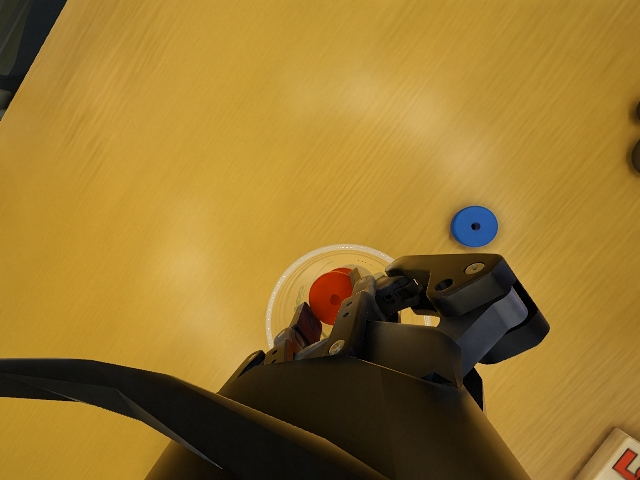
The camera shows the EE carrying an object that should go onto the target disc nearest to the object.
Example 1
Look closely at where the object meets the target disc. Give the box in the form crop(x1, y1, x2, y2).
crop(300, 240, 400, 340)
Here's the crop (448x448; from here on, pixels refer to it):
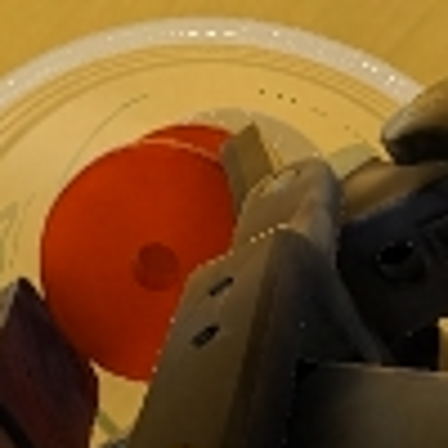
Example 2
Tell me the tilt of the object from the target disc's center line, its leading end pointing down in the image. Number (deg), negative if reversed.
-1
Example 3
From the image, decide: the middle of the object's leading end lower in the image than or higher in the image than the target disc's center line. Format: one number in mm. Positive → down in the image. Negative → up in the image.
-1.1
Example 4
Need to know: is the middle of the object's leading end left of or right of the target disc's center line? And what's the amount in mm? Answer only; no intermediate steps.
3.1 mm left
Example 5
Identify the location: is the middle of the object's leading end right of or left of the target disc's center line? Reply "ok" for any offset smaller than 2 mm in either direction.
Left
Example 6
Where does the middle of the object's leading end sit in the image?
(160, 253)
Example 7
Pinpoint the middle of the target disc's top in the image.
(190, 226)
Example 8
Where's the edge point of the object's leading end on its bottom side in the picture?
(161, 367)
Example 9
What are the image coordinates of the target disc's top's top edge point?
(190, 127)
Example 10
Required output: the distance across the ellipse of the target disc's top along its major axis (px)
201
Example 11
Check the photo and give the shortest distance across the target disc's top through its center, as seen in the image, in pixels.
192
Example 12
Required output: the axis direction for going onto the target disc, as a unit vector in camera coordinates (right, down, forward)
[0.16, 0.01, 0.99]
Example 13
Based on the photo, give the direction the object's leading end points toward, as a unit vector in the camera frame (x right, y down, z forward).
[0.15, -0.01, 0.99]
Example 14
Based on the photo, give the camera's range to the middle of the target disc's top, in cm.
21.4 cm
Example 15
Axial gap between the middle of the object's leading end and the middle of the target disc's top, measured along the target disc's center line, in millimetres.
Can't tell exactly from nearly end-on: probably 21 to 43 mm. A look from the side would settle it.
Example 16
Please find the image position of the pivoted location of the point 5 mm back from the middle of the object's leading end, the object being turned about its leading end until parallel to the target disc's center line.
(157, 260)
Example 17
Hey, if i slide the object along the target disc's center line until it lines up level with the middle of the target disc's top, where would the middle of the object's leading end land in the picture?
(174, 219)
